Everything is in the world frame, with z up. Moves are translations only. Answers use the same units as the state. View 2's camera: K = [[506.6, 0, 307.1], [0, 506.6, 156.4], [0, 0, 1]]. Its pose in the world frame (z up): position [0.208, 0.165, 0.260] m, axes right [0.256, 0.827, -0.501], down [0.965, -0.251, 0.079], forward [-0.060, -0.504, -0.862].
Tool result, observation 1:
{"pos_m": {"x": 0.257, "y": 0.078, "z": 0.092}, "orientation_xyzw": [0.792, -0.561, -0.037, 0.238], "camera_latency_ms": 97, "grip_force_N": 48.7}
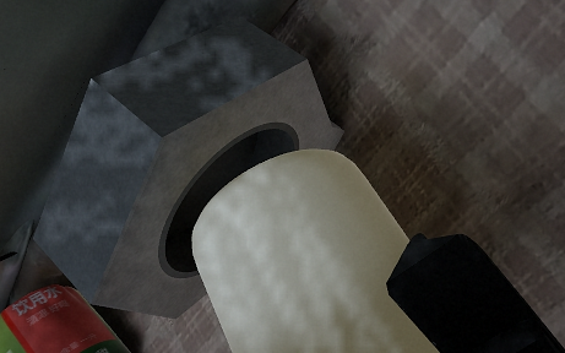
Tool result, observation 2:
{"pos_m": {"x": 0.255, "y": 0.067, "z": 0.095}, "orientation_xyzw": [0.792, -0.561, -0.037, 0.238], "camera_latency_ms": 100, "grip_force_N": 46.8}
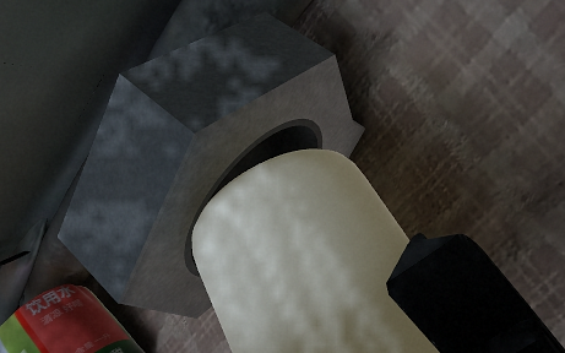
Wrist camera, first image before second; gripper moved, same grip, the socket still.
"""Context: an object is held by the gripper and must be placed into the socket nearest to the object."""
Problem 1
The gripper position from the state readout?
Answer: {"x": 0.255, "y": 0.067, "z": 0.095}
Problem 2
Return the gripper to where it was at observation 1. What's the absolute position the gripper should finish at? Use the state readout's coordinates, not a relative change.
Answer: {"x": 0.257, "y": 0.078, "z": 0.092}
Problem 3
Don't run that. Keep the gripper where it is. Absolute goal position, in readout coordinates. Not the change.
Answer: {"x": 0.255, "y": 0.067, "z": 0.095}
